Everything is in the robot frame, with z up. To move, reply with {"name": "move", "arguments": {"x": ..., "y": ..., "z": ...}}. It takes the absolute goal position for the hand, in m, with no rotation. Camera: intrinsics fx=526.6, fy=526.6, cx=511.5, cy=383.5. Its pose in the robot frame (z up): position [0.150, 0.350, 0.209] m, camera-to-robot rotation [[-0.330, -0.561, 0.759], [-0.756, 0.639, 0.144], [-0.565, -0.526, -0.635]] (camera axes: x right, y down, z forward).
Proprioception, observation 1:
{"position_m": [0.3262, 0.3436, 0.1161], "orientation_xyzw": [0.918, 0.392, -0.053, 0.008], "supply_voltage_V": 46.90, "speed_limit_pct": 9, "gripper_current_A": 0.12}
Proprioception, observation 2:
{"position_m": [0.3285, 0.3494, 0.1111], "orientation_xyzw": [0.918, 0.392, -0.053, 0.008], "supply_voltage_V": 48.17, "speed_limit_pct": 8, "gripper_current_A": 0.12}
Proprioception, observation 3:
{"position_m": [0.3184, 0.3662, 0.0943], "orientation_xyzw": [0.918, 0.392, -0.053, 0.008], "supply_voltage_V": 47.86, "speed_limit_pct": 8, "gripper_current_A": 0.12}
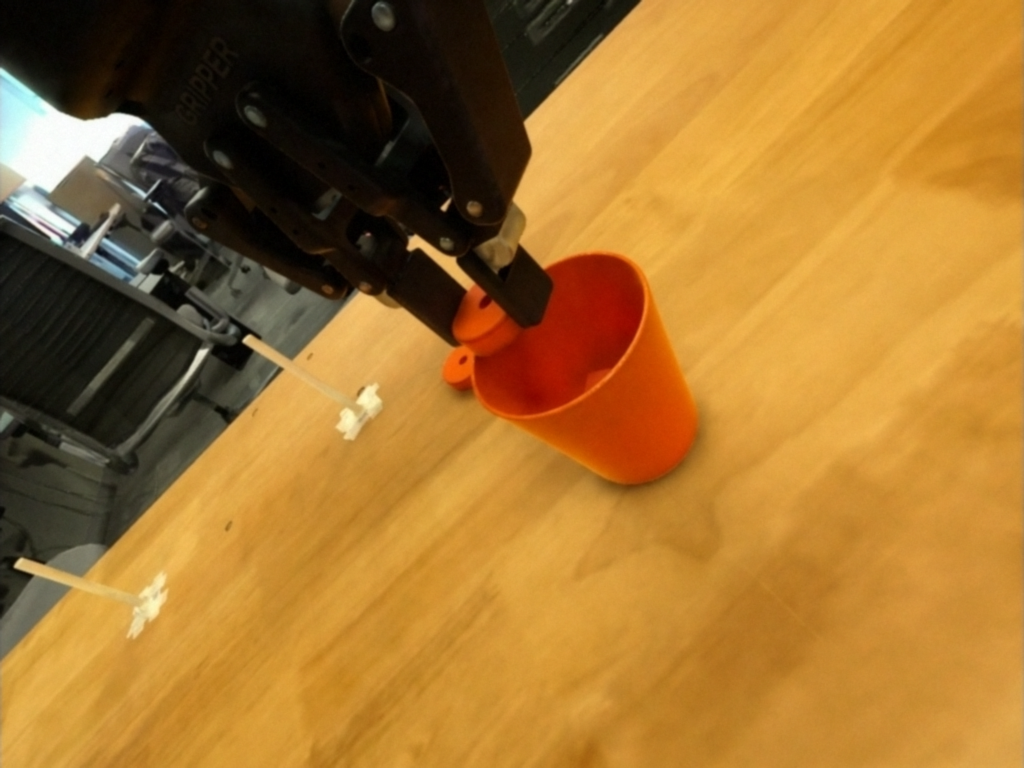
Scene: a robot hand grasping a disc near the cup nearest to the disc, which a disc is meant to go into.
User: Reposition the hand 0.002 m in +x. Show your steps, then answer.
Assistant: Now at [0.3184, 0.3662, 0.0943]
Move by [0.0020, 0.0000, 0.0000]
x: 0.3184 + 0.0020 = 0.3204
y: 0.3662 + 0.0000 = 0.3662
z: 0.0943 + 0.0000 = 0.0943
=> {"name": "move", "arguments": {"x": 0.3204, "y": 0.3662, "z": 0.0943}}
